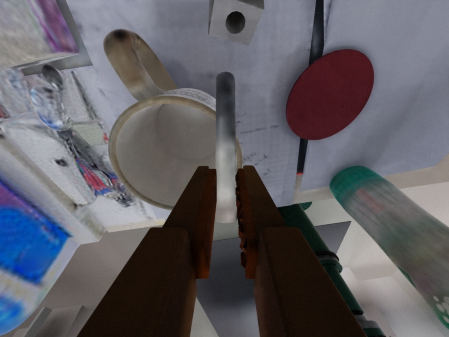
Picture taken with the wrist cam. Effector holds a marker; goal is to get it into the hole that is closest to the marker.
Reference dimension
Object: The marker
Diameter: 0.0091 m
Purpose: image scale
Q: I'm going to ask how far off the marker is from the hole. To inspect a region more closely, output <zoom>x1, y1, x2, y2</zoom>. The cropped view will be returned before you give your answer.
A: <zoom>140, 0, 350, 210</zoom>
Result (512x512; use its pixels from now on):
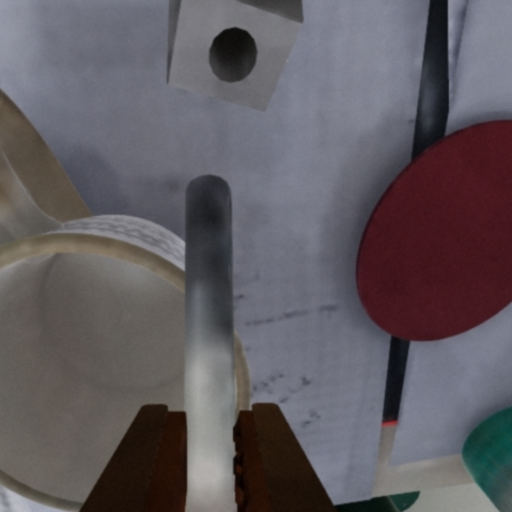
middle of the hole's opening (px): [232, 56]
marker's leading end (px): [208, 189]
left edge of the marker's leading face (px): [184, 190]
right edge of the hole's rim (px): [257, 55]
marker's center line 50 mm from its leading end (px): [209, 448]
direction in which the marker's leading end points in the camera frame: [0.00, -0.99, 0.16]
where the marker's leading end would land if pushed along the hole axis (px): [207, 71]
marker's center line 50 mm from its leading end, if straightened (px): [209, 446]
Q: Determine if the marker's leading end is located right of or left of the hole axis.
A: left
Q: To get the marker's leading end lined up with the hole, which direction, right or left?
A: right
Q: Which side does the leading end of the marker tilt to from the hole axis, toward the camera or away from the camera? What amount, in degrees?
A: toward, 4 degrees
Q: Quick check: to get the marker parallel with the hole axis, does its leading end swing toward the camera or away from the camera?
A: away
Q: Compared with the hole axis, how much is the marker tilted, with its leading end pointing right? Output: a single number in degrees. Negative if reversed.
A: 0
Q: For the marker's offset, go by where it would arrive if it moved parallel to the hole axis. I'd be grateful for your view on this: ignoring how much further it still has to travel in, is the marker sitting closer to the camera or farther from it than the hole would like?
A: farther
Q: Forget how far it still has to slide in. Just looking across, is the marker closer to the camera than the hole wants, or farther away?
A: farther away
